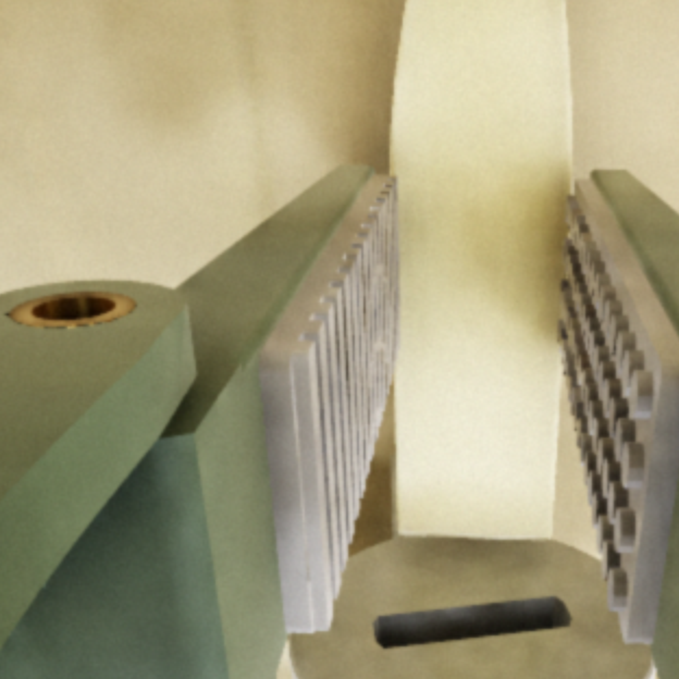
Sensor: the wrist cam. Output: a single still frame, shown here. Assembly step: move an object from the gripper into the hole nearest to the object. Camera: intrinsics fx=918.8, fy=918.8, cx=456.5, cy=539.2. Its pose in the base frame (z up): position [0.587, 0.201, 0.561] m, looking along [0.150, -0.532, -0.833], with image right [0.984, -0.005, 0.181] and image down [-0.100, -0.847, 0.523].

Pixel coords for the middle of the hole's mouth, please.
(472, 621)
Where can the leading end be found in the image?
(474, 536)
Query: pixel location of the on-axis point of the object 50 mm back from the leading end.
(481, 170)
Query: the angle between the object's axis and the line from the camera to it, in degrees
68 degrees
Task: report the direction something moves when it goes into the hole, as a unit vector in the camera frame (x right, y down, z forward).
[0.01, 0.85, 0.53]
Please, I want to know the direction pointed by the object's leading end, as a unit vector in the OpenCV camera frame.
[-0.01, 0.93, 0.37]
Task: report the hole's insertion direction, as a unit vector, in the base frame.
[0.00, -1.00, 0.00]
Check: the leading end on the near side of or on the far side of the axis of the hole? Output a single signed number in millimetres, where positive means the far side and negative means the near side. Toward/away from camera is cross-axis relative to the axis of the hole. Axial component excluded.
17.8
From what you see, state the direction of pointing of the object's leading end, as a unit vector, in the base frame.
[-0.05, -0.98, 0.17]
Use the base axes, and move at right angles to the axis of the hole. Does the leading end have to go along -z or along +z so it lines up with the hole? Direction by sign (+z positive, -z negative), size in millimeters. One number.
17.4
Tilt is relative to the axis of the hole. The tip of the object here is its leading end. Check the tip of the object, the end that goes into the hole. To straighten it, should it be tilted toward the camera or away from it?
Away from it
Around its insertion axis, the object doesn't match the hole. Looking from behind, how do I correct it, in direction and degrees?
Counter-clockwise by 13°
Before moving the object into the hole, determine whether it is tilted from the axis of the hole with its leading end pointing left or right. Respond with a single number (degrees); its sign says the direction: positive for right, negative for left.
-1
